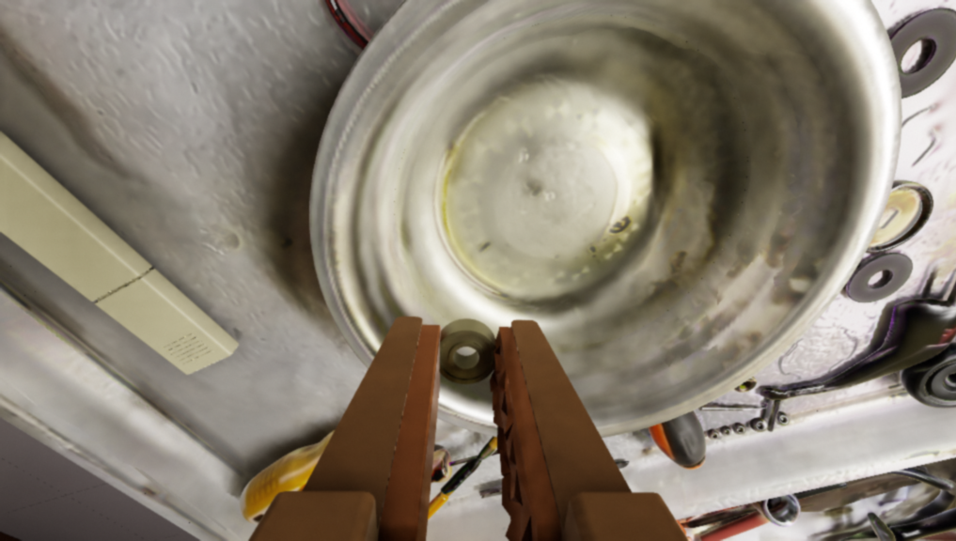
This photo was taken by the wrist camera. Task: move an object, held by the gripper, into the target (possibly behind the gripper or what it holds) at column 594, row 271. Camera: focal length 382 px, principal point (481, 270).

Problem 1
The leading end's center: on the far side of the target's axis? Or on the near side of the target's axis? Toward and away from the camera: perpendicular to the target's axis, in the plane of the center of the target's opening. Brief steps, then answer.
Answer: Leading end at (466, 345), target at (594, 271)
Gap along the axis ≈ 34.0 mm
Pushed straight in, it lands at (465, 249)
Its miss has a component of 59.0 px to the near side
Scale that way ≈ 3.43 px/mm
Offset = 59.0 / 3.43 = 17.2 mm
=> near side
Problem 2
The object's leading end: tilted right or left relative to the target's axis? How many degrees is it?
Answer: left, 4 degrees
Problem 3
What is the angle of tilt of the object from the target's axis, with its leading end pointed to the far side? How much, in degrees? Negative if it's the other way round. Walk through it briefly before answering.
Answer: If it were straight, the object would be seen about 42° from end-on
It's seen about 31° from end-on
Its back end leans 42 - 31 = 11° to the near side, so its leading end points to the far side
=> 11
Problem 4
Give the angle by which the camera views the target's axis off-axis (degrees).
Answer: 36 degrees
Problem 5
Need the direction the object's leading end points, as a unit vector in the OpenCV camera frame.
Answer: [-0.04, -0.35, 0.94]
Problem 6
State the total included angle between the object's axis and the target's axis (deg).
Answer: 11 degrees
